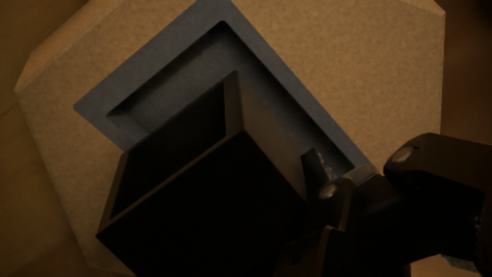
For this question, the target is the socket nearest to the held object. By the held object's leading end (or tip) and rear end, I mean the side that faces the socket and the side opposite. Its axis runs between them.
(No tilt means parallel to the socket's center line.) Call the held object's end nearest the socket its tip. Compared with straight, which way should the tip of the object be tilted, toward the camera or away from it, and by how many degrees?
Toward the camera, 8.7°
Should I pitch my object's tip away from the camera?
No.
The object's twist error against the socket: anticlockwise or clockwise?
The twist error is clockwise.
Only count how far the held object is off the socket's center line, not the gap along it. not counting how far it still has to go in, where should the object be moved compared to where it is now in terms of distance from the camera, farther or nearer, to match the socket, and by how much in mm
nearer, 8 mm
